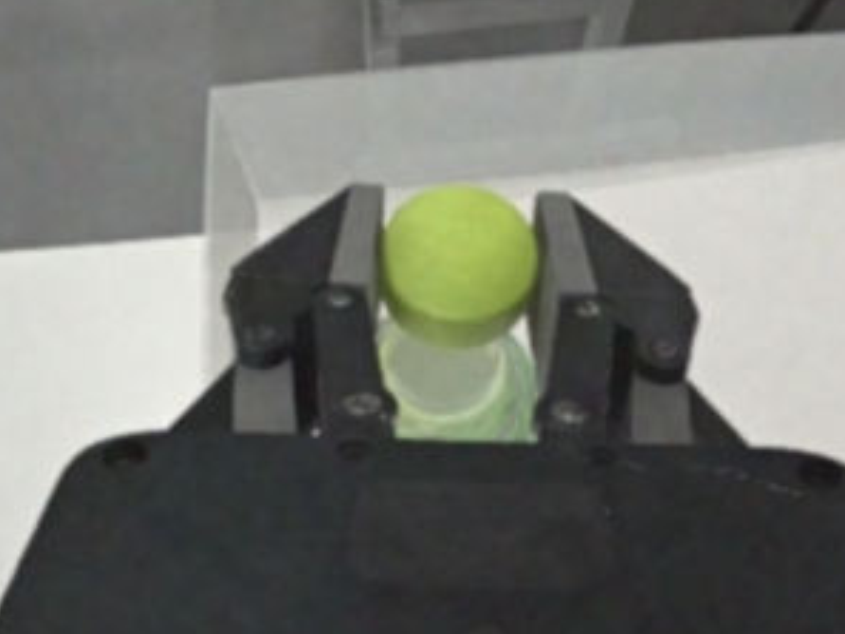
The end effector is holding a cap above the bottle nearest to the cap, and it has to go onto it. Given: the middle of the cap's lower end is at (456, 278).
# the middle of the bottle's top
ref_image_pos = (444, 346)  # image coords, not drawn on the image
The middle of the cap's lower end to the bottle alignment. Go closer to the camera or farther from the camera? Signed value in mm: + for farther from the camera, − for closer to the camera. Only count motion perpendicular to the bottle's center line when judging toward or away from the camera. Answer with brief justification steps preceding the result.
Lower end at (456, 278), bottle at (444, 346)
Gap along the axis ≈ 30.2 mm
Pushed straight on, it lands at (448, 335)
Its miss has a component of 11.8 px farther from the camera
Scale that way ≈ 4.13 px/mm
Offset = 11.8 / 4.13 = 2.9 mm
Answer: -2.9
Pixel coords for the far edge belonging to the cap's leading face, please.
(463, 212)
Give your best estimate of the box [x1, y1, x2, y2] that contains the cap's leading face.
[378, 211, 533, 350]
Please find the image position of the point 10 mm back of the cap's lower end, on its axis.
(459, 255)
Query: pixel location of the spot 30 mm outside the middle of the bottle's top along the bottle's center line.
(450, 291)
